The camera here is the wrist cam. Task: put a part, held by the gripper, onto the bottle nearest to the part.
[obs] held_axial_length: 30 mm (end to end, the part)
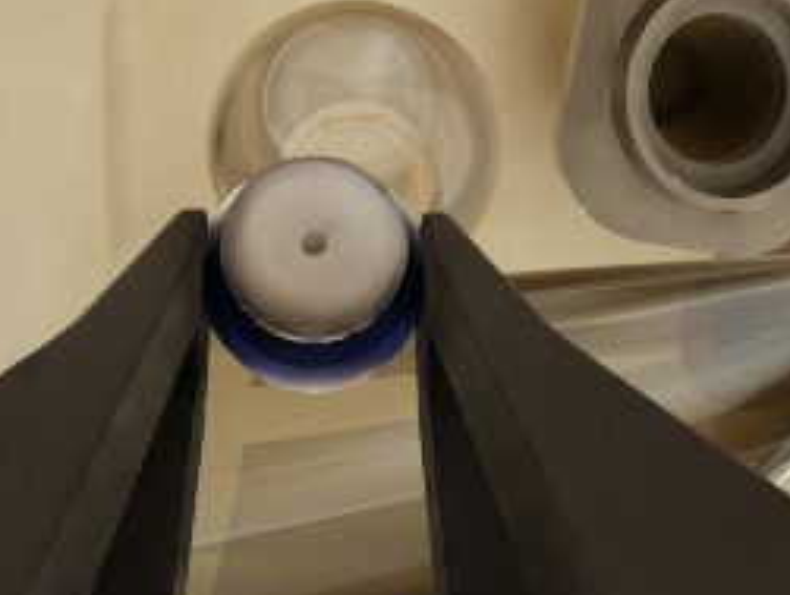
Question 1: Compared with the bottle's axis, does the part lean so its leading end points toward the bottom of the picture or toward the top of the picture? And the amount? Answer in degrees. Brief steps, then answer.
Leading end at [313, 288]
30 mm back along its center line: [314, 243]
If it were straight, that would be at [303, 367]
The difference has a component of 117.6 px toward the top of the picture
At about 9.87 px/mm, that's 117.6 / 9.87 = 11.9 mm
Its tail end leans asin(11.9 / 30) = 23° that way, so its leading end points toward the bottom of the picture
Answer: down, 23°
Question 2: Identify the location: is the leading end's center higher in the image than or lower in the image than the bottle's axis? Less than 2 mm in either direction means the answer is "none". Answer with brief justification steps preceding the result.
Leading end at [313, 288], bottle at [357, 192]
Gap along the axis ≈ 15.8 mm
Pushed straight on, it lands at [316, 260]
Its miss has a component of 67.6 px toward the bottom of the picture
Scale that way ≈ 6.91 px/mm
Offset = 67.6 / 6.91 = 9.8 mm
Answer: lower
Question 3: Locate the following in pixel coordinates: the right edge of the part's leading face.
[417, 289]
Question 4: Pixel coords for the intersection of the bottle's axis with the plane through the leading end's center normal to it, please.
[358, 213]
